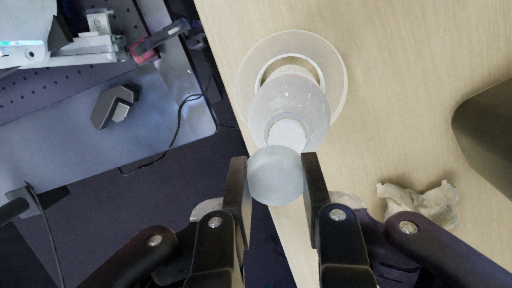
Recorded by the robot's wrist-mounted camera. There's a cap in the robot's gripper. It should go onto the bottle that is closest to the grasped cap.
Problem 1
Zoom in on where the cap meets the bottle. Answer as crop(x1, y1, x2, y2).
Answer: crop(220, 100, 340, 220)
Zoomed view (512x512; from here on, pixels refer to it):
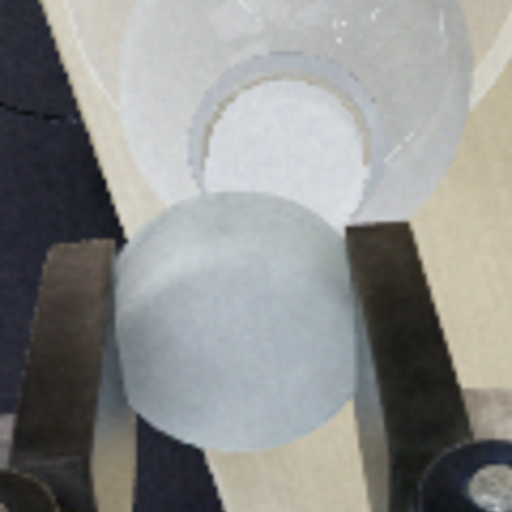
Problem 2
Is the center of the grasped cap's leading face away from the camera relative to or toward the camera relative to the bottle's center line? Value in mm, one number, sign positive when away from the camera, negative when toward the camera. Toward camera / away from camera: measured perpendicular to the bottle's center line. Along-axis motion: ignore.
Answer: 3
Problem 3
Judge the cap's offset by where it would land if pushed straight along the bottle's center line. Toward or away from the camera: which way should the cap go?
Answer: Toward the camera
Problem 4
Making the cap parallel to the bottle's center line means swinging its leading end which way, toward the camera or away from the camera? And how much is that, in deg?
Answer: 11° away
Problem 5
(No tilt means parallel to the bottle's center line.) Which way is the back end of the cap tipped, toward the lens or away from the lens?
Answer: Away from the lens
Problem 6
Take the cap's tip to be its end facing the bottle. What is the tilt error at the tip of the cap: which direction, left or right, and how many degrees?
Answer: Left, 6°
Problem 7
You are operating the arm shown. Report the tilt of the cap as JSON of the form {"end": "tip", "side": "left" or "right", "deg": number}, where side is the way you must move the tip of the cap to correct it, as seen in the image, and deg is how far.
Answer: {"end": "tip", "side": "right", "deg": 6}
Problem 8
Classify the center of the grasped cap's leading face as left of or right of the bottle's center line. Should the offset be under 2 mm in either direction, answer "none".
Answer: left
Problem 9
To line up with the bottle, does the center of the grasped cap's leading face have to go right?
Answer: yes
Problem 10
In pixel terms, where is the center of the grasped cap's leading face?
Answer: (235, 296)
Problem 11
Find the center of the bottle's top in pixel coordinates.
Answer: (284, 174)
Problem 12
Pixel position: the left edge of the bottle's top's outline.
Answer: (204, 165)
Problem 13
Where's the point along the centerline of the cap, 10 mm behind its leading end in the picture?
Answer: (237, 352)
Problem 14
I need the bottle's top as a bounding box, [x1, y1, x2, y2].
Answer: [204, 97, 364, 247]
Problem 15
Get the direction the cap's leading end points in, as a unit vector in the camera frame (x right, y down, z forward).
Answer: [0.04, -0.51, 0.86]
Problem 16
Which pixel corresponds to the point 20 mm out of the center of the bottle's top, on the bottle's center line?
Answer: (279, 228)
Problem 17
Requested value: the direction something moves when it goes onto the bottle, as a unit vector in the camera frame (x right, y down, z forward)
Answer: [0.13, -0.34, 0.93]
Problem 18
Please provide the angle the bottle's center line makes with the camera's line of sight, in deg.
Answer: 19
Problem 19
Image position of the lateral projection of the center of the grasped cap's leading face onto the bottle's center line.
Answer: (275, 275)
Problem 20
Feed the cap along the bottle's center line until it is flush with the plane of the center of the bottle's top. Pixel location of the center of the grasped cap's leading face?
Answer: (251, 192)
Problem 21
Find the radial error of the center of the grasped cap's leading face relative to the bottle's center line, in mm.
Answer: 5
